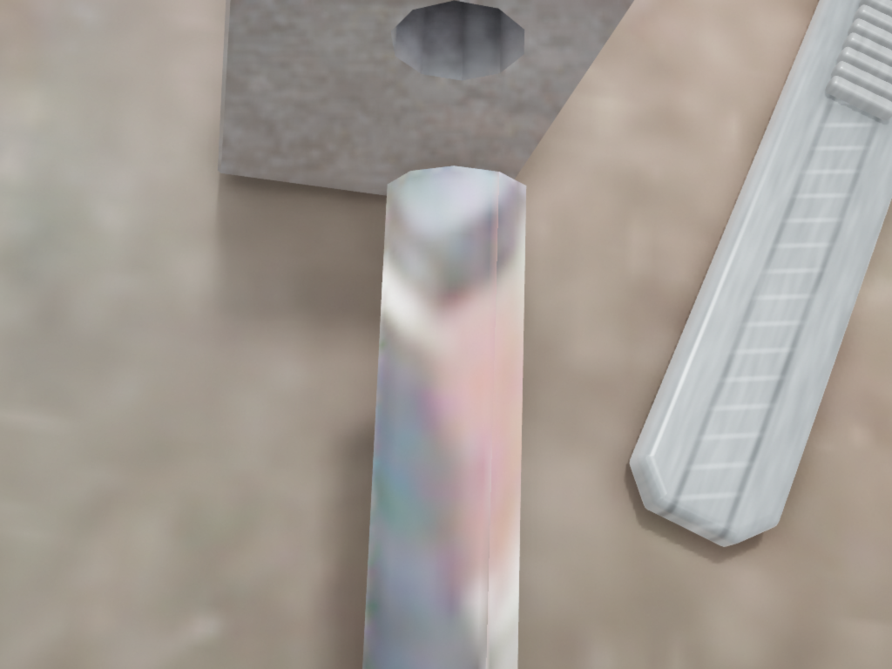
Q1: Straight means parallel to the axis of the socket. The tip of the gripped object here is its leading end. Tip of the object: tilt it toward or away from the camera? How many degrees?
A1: Away, 5°

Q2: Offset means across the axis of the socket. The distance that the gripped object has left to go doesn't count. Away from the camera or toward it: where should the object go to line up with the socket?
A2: Away from it

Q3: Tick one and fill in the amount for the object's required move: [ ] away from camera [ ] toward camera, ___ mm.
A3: Away from camera, 3 mm
